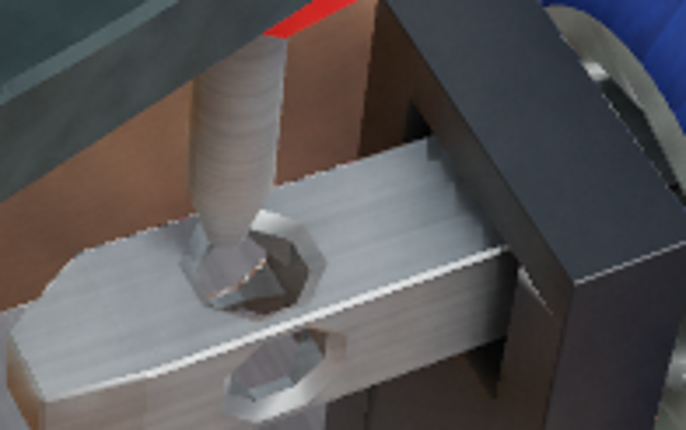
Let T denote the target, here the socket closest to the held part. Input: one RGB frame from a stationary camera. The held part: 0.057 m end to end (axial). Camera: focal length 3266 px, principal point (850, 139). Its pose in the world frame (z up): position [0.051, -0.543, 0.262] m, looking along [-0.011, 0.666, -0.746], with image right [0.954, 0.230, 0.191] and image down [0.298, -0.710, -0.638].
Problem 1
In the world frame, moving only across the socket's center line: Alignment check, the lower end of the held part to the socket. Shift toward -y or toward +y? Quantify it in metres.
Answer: +y, 0.0022 m

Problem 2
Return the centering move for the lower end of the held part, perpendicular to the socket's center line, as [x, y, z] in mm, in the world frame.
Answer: [1.5, 2.2, 0.0]

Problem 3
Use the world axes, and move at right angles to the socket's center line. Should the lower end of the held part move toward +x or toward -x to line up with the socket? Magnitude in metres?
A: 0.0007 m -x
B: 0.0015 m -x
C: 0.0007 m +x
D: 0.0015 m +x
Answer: D

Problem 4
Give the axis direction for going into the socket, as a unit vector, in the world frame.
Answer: [0.00, 0.00, -1.00]

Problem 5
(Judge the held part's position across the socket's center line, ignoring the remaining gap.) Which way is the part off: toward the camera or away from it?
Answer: Toward the camera, 1.7 mm.

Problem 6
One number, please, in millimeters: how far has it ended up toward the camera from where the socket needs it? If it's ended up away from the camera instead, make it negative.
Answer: +1.7 mm

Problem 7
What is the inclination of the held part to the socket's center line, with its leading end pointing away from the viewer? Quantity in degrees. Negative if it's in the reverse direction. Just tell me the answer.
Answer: -1

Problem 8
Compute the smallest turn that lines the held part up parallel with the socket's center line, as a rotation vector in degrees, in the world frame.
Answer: [1, 0, 0]

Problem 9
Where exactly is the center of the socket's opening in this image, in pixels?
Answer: (254, 263)

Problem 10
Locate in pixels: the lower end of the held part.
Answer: (224, 236)

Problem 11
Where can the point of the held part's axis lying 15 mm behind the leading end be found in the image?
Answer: (236, 83)

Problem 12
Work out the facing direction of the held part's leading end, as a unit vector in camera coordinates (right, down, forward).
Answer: [-0.19, 0.65, 0.74]

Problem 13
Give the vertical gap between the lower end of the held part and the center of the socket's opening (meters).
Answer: 0.0049 m

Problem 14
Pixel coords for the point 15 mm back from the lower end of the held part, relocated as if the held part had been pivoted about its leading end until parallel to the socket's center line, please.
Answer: (236, 85)

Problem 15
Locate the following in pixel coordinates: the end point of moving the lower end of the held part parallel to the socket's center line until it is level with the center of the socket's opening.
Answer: (220, 282)

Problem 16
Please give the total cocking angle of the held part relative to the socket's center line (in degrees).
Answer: 1°
